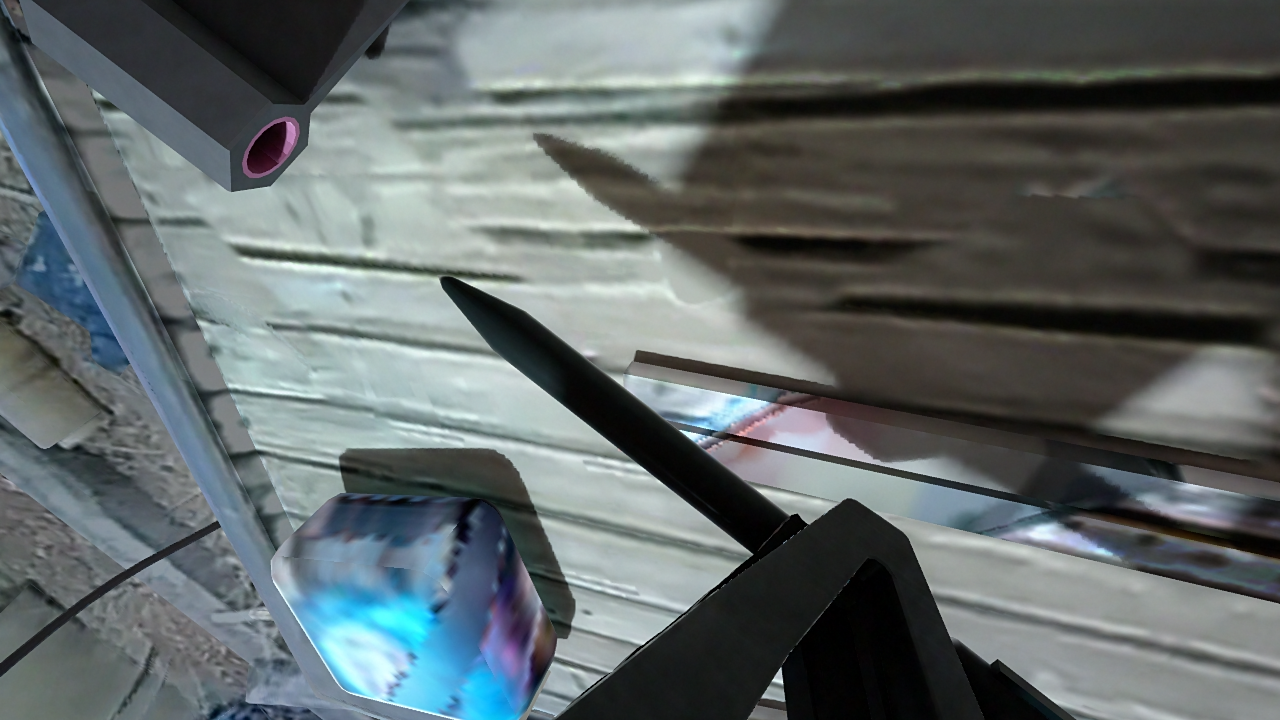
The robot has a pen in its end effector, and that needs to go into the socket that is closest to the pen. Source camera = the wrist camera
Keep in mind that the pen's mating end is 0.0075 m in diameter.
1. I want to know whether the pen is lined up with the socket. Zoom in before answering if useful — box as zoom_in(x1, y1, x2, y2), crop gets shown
zoom_in(210, 0, 690, 480)
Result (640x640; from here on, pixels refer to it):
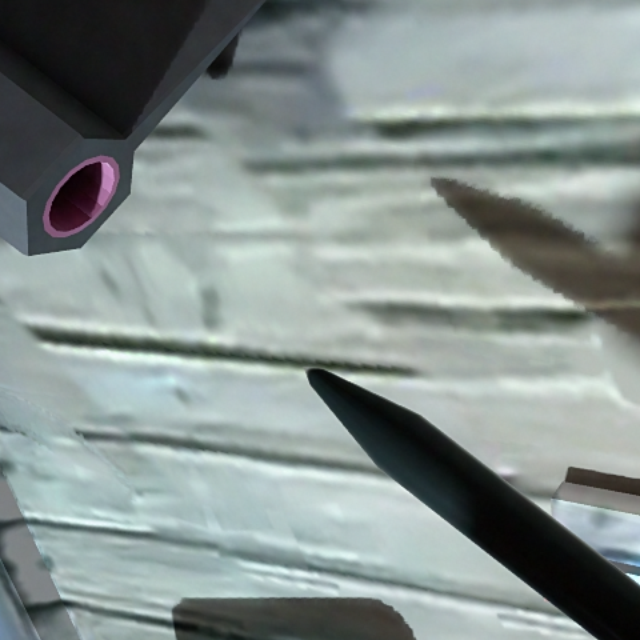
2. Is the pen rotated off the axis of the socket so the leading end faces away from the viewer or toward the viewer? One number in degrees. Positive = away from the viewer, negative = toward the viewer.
9
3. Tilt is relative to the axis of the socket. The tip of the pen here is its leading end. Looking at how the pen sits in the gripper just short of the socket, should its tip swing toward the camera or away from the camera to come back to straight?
Its tip should swing 9° toward the camera.
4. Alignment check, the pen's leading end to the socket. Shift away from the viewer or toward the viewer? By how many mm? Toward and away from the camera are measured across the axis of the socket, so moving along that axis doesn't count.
0.4 mm toward
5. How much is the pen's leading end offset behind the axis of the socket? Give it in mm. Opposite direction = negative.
0.4
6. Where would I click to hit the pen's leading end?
[303, 366]
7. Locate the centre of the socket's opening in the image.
[82, 197]
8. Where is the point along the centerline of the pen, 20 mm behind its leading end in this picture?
[442, 474]
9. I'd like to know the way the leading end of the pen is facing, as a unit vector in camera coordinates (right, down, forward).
[-0.79, -0.61, 0.08]
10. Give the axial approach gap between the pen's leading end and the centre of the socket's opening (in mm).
29.6
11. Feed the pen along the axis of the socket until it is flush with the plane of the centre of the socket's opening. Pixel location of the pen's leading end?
[84, 198]
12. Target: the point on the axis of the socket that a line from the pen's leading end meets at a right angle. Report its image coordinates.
[302, 366]
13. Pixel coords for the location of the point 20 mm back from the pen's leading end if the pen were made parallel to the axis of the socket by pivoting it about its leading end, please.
[445, 475]
